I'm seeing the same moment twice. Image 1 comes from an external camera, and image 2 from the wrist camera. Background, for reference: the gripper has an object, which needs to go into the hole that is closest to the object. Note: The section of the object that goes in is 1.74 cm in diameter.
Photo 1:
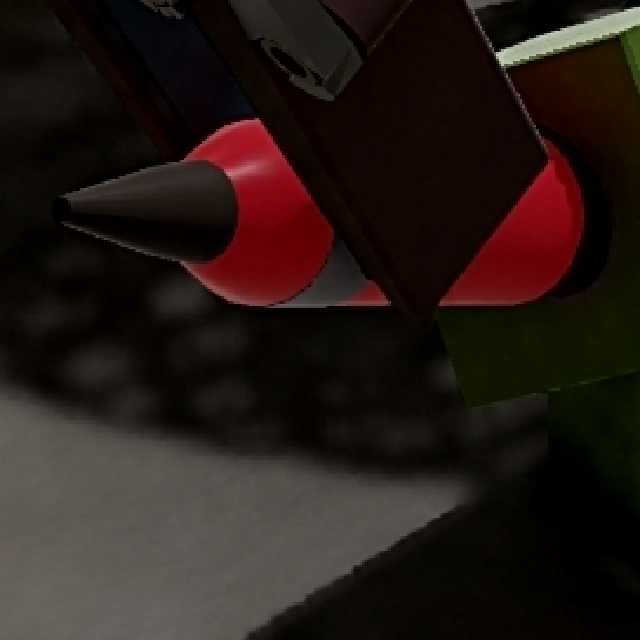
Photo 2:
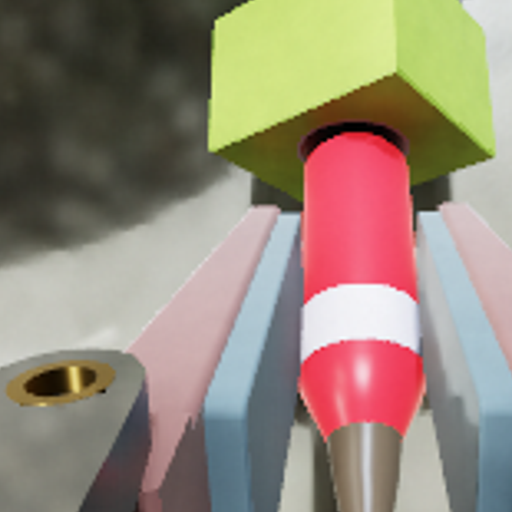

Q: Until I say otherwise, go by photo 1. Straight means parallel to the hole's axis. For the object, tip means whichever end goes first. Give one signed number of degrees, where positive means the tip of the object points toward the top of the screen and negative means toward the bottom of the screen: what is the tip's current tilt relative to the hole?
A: -14
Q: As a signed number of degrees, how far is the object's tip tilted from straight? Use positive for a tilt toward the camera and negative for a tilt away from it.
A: -12°
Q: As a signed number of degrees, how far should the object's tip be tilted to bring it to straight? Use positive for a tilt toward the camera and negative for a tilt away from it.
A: +12°
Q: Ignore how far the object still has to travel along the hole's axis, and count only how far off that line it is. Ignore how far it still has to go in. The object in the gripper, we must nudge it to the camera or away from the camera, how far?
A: Away from the camera, 0.6 mm.
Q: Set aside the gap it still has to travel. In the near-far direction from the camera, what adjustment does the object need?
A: Move it farther from the camera.
